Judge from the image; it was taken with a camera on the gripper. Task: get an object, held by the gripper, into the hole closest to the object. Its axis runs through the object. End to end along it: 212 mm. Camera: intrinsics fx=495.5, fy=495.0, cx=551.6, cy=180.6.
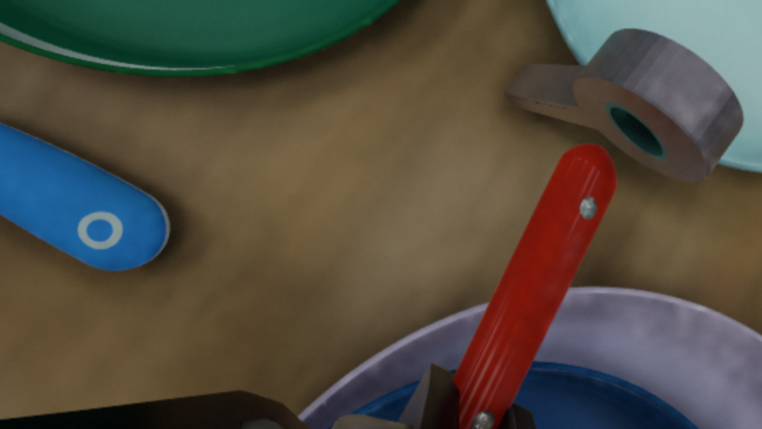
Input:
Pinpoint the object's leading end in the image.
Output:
(602, 147)
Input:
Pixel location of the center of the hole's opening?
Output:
(636, 132)
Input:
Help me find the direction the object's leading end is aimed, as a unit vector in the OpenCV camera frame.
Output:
[0.45, -0.85, 0.28]
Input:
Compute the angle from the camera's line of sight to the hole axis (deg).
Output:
71°
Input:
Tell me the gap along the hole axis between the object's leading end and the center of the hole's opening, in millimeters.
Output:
7.9 mm
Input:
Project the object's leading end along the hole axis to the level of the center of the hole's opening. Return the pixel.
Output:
(620, 123)
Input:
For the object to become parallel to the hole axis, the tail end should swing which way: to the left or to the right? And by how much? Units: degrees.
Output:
Left, 10°
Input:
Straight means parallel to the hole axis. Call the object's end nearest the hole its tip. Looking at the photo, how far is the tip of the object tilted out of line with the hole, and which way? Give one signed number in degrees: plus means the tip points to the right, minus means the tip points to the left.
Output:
-10°
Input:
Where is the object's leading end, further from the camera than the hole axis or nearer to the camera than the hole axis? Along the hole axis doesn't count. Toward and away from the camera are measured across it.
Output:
Further
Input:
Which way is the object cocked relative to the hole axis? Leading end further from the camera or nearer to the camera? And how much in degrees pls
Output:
Further, 7°
